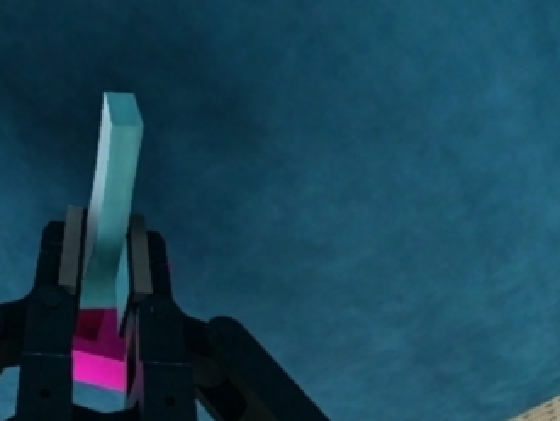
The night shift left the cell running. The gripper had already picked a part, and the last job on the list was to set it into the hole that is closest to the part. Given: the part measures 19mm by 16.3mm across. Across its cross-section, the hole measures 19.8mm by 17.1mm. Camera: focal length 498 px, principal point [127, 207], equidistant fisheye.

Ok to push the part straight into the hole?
Not yet. Turn the part 18 degrees clockwise, as seen from its tail end. Shift the part 0.3 cm left and 0.9 cm farther from the camera. Then slide it straight in.
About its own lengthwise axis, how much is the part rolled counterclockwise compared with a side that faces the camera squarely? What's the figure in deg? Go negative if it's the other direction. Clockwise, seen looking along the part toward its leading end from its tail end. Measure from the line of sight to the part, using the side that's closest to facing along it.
10
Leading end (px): [92, 288]
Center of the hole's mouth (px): [82, 319]
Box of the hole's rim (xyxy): [57, 297, 106, 341]
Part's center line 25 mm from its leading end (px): [98, 240]
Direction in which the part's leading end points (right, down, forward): [-0.14, 0.76, 0.63]
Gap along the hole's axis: 3.2 cm
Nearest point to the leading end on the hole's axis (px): [87, 269]
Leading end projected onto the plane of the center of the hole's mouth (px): [86, 337]
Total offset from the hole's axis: 1.0 cm
